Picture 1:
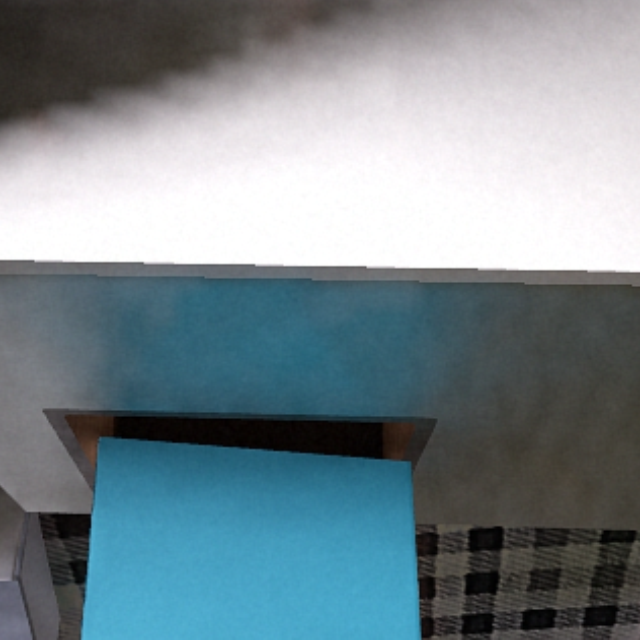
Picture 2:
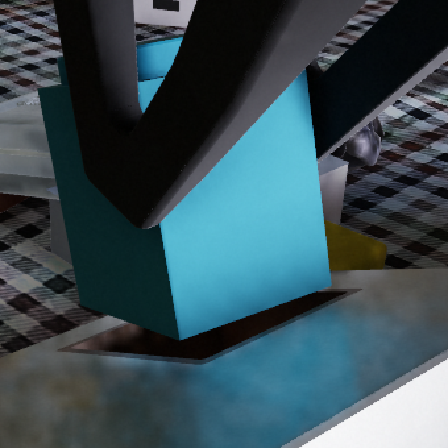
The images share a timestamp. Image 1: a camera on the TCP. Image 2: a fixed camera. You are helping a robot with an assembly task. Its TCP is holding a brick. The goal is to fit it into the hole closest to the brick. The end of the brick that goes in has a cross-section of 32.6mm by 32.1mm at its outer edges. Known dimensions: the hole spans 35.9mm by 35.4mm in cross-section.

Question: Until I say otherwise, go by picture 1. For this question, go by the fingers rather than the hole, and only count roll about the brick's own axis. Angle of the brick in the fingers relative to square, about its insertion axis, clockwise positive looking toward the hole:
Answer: +7°
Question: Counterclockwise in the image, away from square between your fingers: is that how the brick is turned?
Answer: No
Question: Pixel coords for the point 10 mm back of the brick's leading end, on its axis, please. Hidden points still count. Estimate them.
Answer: (234, 588)
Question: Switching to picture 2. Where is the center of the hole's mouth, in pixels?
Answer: (206, 320)
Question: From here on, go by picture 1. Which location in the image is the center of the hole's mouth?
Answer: (242, 463)
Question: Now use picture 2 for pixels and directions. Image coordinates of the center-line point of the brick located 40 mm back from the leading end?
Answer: (168, 61)
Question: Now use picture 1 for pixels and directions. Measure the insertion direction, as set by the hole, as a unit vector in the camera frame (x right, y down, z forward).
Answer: [0.04, -0.93, 0.37]
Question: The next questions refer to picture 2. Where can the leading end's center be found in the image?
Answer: (202, 296)
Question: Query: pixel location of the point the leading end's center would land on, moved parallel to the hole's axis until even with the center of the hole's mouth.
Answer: (207, 319)
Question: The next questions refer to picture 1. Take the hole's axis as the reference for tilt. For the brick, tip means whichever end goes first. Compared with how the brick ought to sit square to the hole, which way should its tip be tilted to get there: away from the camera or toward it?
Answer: Toward it
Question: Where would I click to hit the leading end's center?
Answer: (238, 500)
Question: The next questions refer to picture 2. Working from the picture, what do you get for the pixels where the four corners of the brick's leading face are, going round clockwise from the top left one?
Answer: (77, 307), (219, 260), (335, 284), (179, 343)
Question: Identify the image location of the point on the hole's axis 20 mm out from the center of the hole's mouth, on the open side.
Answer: (181, 207)
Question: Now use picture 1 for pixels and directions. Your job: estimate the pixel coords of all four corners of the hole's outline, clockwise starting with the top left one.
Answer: (57, 413), (416, 423), (387, 503), (109, 494)
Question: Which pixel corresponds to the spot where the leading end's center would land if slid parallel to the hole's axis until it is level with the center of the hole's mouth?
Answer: (239, 463)
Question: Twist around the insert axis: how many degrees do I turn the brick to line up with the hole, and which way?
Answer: 8°, counterclockwise
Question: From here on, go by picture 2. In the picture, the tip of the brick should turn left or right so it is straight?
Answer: right
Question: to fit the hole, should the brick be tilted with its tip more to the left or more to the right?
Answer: right
